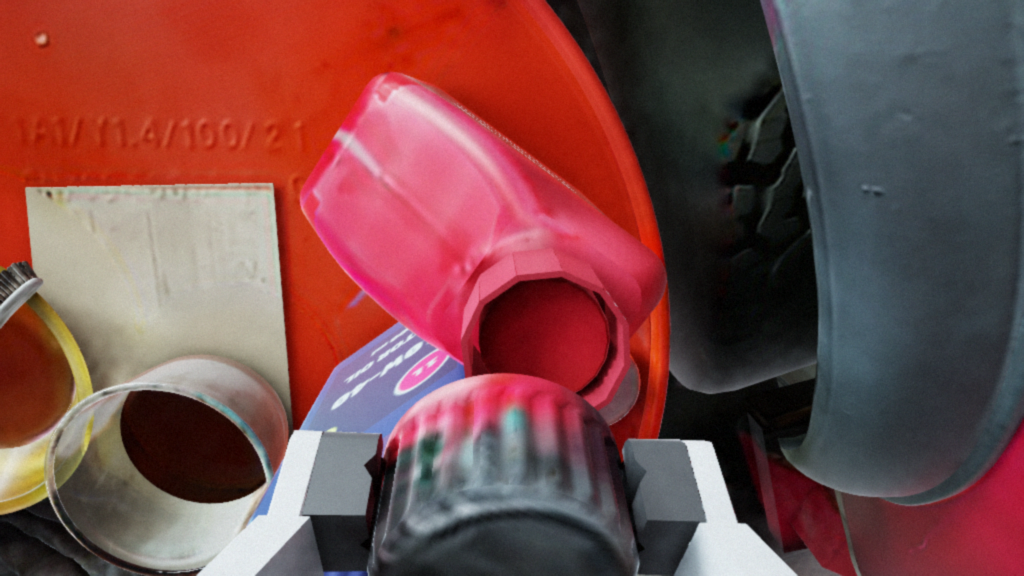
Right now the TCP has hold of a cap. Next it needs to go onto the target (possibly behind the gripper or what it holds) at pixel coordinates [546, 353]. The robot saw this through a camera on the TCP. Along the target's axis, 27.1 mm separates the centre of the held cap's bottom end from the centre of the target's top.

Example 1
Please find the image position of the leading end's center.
x=501, y=473

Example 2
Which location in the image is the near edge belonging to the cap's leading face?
x=484, y=374

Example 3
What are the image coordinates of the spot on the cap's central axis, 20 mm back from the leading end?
x=503, y=559

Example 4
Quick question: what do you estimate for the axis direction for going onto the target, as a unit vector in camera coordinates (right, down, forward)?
[-0.04, -0.28, 0.96]

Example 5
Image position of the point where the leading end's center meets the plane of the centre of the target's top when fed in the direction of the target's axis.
x=498, y=408

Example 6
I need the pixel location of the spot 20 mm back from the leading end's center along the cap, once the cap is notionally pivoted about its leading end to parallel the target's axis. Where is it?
x=504, y=543

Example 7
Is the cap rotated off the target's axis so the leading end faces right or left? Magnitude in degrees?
right, 2°

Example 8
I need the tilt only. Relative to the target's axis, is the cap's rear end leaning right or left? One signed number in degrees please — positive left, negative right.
2

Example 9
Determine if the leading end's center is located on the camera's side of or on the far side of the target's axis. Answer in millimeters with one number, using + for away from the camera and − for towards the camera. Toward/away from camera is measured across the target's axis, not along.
11.7

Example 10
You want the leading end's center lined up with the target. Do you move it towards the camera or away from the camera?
towards

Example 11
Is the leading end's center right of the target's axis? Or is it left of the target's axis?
left

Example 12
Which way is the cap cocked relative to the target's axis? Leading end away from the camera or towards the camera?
towards

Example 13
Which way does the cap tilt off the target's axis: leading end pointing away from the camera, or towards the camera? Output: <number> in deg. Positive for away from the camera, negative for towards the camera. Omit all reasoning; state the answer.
-9

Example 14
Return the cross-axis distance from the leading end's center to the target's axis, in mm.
17.0 mm
